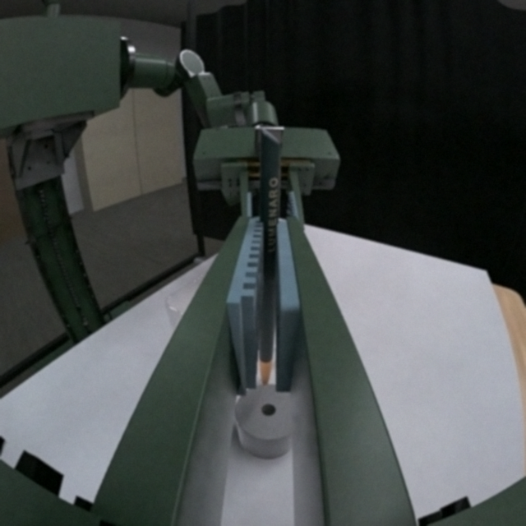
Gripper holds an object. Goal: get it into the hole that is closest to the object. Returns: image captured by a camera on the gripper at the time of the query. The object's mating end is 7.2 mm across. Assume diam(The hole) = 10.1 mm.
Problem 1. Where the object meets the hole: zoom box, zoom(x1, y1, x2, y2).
zoom(210, 340, 310, 440)
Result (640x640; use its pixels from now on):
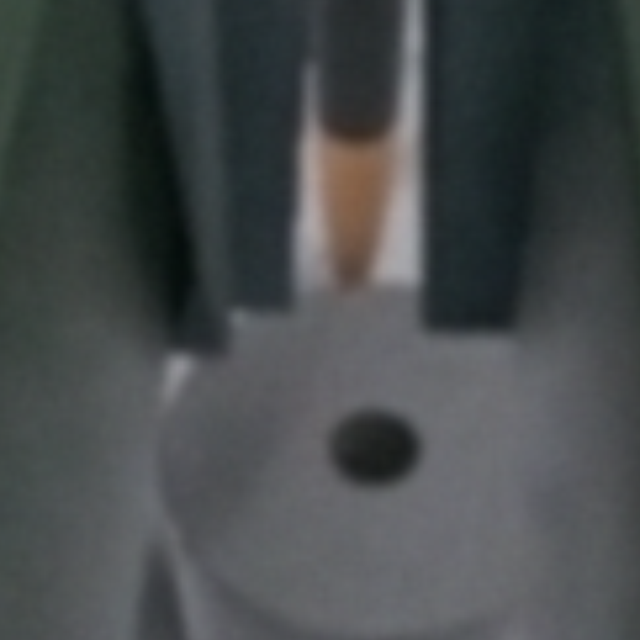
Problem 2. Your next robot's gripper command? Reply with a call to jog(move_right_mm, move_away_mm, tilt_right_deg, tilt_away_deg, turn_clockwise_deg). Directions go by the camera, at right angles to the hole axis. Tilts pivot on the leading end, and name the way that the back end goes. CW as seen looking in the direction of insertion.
jog(2.7, -7.8, -1, 12, 0)
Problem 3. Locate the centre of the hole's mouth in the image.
(374, 448)
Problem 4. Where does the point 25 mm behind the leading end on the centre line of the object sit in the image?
(355, 194)
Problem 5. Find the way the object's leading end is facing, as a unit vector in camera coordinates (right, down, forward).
[0.00, 0.75, 0.66]
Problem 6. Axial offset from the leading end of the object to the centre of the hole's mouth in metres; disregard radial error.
0.0192 m
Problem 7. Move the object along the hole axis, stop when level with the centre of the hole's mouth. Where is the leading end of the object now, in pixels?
(351, 388)
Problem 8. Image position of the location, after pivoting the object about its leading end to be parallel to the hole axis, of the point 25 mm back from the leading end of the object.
(353, 145)
